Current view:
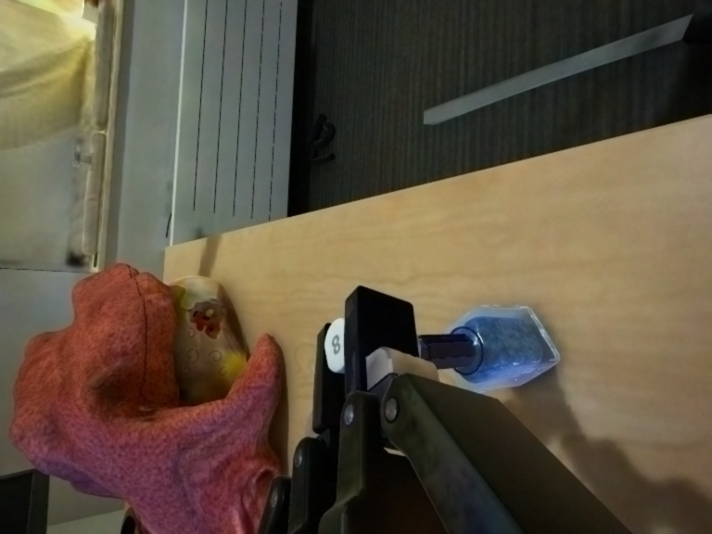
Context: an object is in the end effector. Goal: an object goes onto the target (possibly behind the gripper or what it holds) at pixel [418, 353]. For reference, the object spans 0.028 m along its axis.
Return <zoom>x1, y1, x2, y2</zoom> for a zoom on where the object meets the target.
<zoom>330, 290, 480, 440</zoom>
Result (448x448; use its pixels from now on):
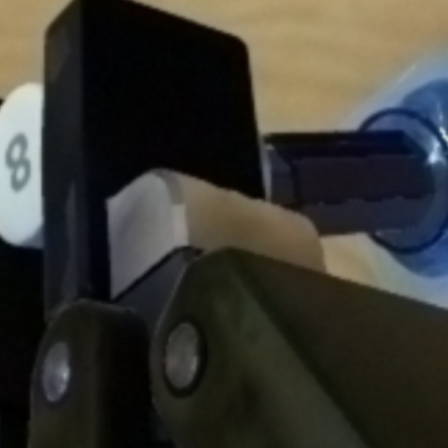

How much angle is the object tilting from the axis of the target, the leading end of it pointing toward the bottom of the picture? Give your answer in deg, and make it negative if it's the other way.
7

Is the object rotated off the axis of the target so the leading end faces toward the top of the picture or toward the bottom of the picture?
Down

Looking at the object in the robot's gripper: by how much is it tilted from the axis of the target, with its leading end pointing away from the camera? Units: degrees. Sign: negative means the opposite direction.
-3

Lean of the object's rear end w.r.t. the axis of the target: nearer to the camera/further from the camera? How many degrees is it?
3° further

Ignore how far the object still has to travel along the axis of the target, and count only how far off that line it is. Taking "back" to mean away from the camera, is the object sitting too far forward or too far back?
too far forward

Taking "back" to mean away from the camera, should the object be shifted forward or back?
back
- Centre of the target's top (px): (263, 188)
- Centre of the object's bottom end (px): (222, 183)
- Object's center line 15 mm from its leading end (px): (116, 172)
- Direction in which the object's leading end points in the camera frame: [0.85, 0.18, 0.50]
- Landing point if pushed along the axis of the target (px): (271, 181)
